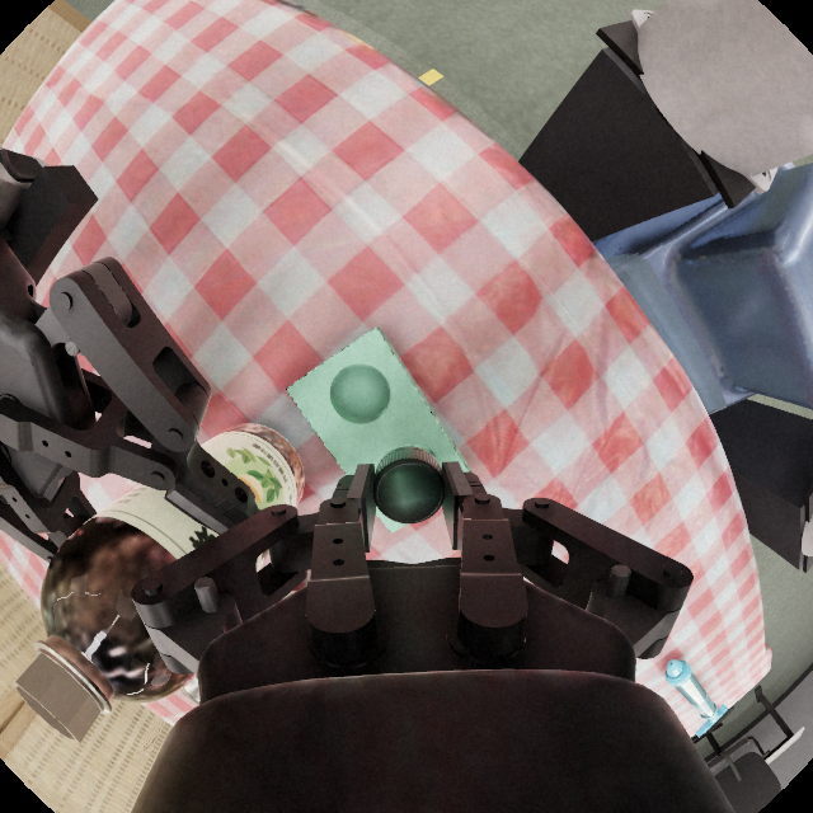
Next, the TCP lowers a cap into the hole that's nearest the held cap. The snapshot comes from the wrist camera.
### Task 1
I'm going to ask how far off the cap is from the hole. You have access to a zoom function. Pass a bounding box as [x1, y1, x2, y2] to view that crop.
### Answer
[340, 370, 490, 520]
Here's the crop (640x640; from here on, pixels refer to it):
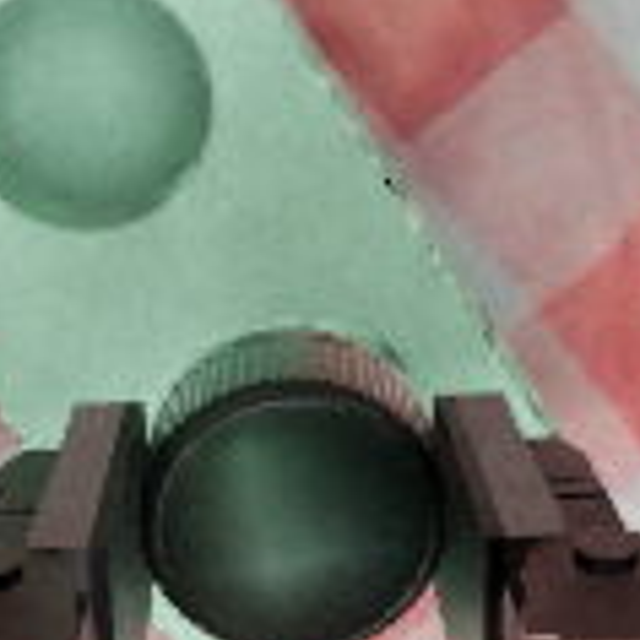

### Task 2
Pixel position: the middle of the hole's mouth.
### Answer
[308, 434]

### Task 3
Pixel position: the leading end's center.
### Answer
[291, 461]

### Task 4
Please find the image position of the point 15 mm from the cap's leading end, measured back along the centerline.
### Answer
[294, 520]

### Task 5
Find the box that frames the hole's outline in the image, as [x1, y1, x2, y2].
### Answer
[184, 317, 431, 544]

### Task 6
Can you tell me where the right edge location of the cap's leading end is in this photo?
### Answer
[433, 455]

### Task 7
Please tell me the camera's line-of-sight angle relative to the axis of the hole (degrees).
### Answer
22 degrees

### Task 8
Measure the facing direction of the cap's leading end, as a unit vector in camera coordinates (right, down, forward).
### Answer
[-0.01, -0.19, 0.98]

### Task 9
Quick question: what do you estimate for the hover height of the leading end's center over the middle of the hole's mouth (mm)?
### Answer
29.8 mm

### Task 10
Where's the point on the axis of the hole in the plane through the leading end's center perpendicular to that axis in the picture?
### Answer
[312, 540]

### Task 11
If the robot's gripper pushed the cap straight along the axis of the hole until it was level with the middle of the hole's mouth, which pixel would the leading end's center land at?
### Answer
[289, 364]

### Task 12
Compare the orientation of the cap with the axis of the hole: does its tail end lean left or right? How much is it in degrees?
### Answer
right, 1 degree

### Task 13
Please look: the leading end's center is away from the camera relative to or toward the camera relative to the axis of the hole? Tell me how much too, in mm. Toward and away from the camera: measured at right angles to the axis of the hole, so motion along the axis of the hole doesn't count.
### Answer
toward, 9.3 mm
